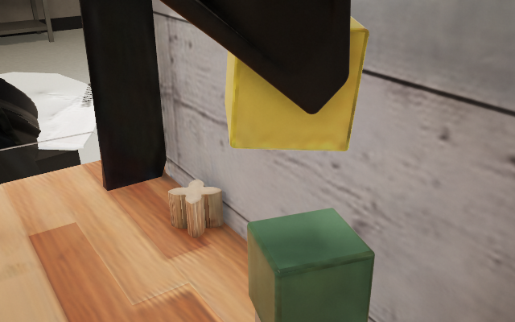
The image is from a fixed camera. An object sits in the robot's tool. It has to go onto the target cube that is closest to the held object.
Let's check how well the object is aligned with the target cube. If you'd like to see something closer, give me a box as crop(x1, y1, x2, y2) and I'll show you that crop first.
crop(140, 52, 410, 322)
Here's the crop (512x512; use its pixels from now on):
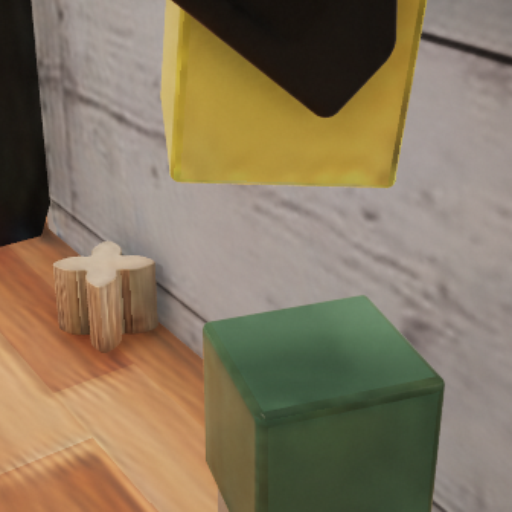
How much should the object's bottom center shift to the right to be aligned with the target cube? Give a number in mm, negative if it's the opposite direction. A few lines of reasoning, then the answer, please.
Bottom at (268, 142), target cube at (317, 348)
Gap along the axis ≈ 34.1 mm
Pushed straight on, it lands at (268, 351)
Its miss has a component of 49.7 px to the left
Scale that way ≈ 6.52 px/mm
Offset = 49.7 / 6.52 = 7.6 mm
=> 7.6
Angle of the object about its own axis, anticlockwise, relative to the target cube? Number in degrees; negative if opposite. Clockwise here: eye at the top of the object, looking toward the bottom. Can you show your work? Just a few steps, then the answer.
Across its bottom, its midline runs from (164, 138) to (370, 145)
Matched to the target cube, that would run from (167, 147) to (363, 137)
So it's rolled about 12° clockwise
=> -12
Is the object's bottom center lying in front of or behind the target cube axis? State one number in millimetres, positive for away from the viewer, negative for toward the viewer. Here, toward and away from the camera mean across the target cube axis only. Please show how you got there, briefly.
Bottom at (268, 142), target cube at (317, 348)
Gap along the axis ≈ 34.1 mm
Pushed straight on, it lands at (268, 351)
Its miss has a component of 4.5 px toward the viewer
Scale that way ≈ 3.55 px/mm
Offset = 4.5 / 3.55 = 1.3 mm
=> -1.3
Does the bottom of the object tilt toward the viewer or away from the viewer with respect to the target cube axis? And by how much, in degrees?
2 deg away
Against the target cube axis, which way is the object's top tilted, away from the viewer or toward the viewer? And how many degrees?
2 deg toward
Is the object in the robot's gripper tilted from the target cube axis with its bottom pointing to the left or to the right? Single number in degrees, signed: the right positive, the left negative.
-6
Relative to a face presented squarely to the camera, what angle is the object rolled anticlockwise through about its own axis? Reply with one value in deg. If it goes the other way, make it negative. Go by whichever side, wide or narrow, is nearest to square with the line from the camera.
11
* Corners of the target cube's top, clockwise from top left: (199, 319), (366, 290), (450, 380), (257, 420)
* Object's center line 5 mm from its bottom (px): (272, 108)
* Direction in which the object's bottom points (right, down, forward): [-0.08, 0.89, 0.45]
